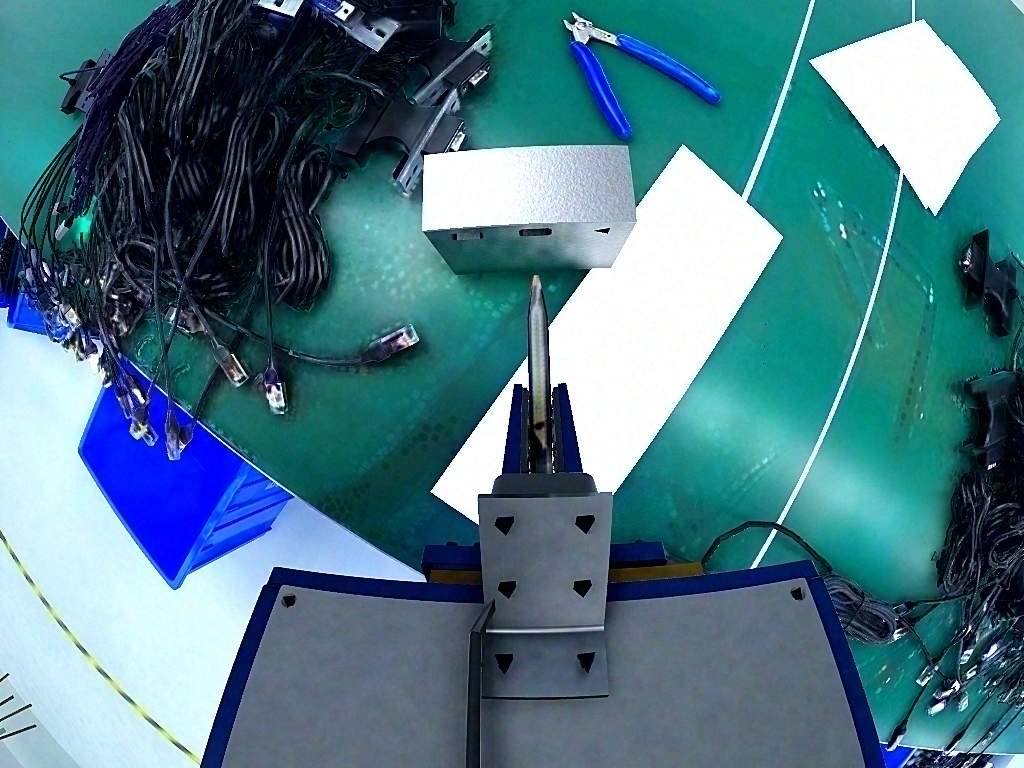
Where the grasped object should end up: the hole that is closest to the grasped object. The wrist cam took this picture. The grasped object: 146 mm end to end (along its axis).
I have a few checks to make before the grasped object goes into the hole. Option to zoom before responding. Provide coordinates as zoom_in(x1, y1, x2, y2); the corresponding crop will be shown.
zoom_in(470, 210, 610, 350)
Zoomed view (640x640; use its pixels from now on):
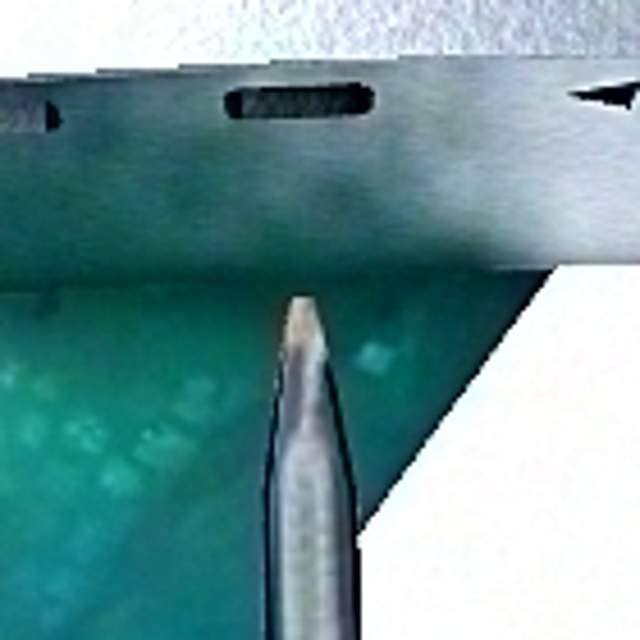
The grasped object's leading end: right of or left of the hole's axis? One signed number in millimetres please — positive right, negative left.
-0.5
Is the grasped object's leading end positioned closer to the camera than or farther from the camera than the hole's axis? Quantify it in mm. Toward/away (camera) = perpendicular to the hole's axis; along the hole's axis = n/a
1.7 mm closer
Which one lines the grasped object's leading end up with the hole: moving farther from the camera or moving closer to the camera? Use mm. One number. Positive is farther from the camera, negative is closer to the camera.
1.7
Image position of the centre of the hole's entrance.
[298, 102]
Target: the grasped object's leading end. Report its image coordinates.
[302, 299]
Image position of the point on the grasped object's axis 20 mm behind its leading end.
[309, 492]
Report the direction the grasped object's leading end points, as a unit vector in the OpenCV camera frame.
[-0.03, -1.00, 0.02]
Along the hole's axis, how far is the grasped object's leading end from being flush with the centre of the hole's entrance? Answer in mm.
21.9 mm
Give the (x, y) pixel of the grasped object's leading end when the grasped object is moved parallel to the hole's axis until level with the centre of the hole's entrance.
[293, 97]
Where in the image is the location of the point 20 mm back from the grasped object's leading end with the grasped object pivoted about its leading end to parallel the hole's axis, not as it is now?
[310, 492]
